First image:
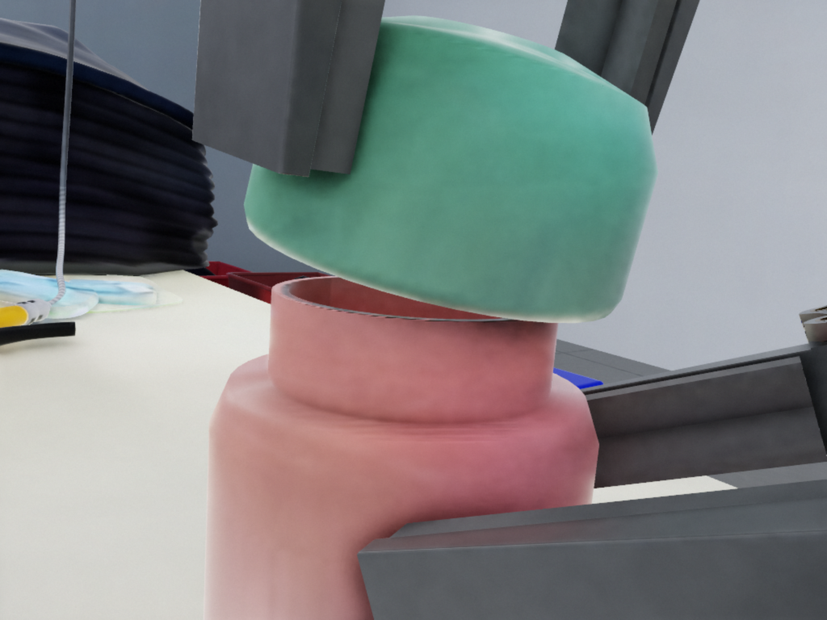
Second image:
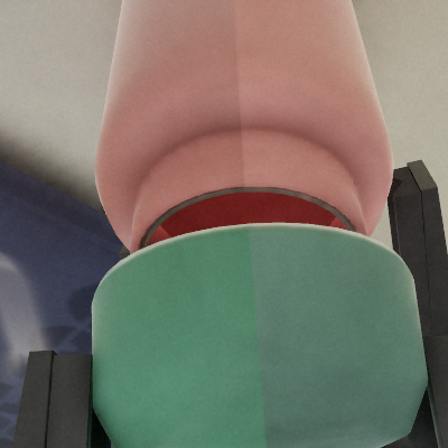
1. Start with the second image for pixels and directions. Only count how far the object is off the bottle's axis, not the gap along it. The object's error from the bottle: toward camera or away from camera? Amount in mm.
Away from camera, 3 mm.
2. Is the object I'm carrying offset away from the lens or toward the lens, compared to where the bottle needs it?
It's offset away from the lens.
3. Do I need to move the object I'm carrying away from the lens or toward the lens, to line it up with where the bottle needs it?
I need to move it toward the lens.
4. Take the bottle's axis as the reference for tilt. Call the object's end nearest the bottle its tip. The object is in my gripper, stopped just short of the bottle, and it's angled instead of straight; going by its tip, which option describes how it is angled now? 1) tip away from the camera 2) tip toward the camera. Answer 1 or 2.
2
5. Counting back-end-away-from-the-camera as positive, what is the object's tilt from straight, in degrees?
11 degrees
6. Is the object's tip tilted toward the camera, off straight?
Yes.
